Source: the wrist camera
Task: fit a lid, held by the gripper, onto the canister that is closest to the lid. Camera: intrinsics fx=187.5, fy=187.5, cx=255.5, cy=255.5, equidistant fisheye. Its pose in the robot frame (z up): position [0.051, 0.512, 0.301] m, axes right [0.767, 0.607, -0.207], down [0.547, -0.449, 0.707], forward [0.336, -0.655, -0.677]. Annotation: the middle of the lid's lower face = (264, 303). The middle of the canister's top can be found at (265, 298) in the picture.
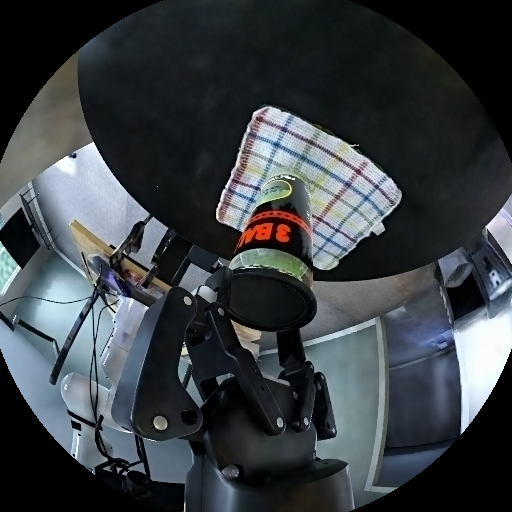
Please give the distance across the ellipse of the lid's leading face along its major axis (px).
104 px
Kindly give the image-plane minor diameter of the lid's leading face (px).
58 px
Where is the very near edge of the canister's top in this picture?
(271, 269)
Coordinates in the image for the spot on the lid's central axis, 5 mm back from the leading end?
(263, 309)
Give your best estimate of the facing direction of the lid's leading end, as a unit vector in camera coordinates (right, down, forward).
[0.20, -0.66, 0.72]
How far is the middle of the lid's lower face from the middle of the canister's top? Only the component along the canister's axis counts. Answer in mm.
4.8 mm
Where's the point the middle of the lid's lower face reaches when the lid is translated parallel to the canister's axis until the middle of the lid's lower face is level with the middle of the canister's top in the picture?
(265, 298)
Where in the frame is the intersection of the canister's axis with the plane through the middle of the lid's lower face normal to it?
(264, 303)
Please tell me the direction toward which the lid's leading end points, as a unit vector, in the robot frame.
[0.03, -0.06, -1.00]
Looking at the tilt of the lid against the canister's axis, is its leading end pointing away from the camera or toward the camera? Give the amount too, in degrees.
Away, 4 deg
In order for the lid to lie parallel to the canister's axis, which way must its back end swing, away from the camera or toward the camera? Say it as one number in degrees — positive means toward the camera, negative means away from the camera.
-4
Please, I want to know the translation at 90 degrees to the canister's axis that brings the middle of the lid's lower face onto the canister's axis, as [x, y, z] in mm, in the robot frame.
[0.3, 0.0, 0.0]
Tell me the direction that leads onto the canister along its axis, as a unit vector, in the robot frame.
[0.00, 0.00, -1.00]
